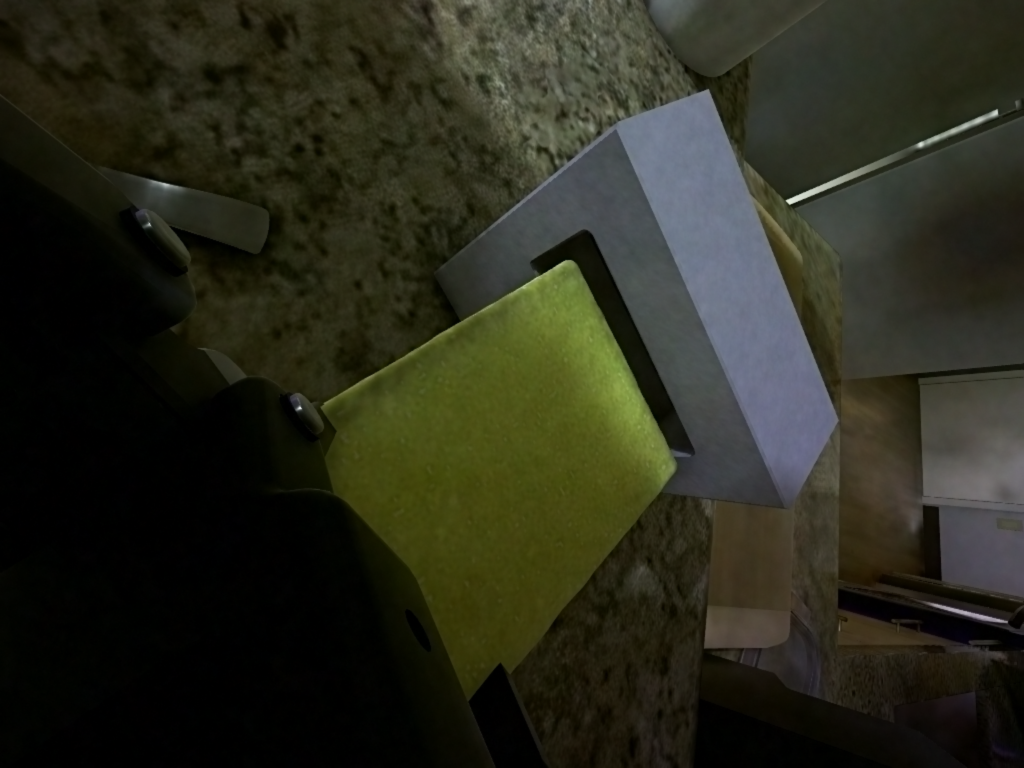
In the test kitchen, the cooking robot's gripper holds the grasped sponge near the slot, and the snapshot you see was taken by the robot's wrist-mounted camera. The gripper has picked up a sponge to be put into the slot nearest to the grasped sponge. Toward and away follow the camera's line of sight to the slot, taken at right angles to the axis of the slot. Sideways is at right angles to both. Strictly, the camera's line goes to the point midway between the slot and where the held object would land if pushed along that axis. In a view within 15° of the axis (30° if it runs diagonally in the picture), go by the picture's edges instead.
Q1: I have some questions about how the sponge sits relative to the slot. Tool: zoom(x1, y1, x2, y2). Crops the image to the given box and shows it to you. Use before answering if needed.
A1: zoom(300, 130, 860, 690)
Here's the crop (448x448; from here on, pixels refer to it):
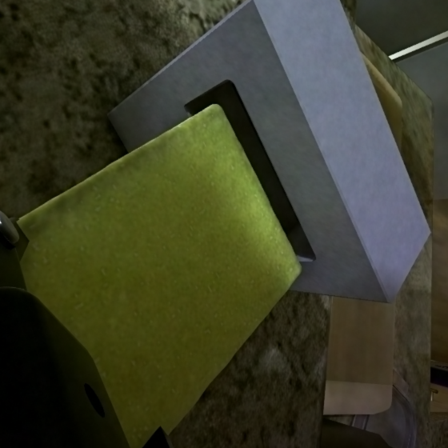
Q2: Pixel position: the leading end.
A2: (244, 193)
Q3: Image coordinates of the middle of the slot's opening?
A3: (249, 181)
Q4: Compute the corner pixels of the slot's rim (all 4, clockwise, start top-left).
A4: (182, 105), (230, 76), (319, 262), (263, 259)
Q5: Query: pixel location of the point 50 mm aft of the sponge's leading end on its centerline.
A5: (147, 276)
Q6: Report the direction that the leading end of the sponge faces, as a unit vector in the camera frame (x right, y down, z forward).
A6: [0.69, -0.52, 0.51]
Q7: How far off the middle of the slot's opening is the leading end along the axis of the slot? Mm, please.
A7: 6 mm
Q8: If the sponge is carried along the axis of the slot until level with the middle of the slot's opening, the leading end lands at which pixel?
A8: (252, 185)
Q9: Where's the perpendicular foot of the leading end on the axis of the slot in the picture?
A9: (240, 188)
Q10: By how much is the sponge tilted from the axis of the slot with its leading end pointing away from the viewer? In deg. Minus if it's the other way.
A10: -0.4
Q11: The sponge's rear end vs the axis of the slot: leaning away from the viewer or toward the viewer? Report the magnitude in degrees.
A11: away, 0.4°
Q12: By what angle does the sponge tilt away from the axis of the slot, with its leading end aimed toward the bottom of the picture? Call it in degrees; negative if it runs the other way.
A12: -0.2
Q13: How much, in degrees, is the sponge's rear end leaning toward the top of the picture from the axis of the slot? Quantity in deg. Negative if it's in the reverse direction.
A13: -0.2
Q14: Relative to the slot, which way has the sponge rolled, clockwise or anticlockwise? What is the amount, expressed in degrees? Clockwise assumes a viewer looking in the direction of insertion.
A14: anticlockwise, 1.0°
